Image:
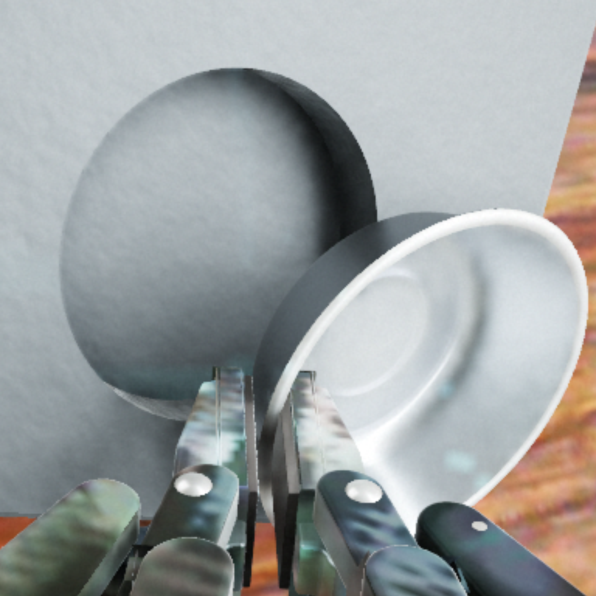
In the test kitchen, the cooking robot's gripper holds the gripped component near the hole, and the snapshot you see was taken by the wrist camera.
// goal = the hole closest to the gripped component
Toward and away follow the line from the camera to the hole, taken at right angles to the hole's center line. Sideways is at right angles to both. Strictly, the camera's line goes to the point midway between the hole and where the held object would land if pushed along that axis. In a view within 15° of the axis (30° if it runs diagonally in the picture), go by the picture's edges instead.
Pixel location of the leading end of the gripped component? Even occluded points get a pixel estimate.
[367, 336]
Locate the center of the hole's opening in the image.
[231, 250]
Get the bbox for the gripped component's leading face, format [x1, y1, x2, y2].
[250, 213, 474, 449]
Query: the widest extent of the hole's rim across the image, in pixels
362 px
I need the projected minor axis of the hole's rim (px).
307 px
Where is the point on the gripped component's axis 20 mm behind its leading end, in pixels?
[430, 391]
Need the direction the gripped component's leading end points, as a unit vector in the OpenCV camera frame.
[-0.51, -0.46, 0.72]
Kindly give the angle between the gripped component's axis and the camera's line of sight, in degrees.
51°
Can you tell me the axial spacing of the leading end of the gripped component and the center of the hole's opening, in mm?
8 mm
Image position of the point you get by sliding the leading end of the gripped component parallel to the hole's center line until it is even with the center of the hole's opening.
[346, 326]
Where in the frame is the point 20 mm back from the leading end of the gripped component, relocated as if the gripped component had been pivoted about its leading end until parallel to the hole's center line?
[431, 366]
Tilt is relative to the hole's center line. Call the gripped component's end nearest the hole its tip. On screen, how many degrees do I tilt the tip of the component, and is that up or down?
13°, down
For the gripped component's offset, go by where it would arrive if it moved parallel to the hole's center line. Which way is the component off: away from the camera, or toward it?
away
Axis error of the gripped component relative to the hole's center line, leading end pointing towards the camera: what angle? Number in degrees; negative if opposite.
+9
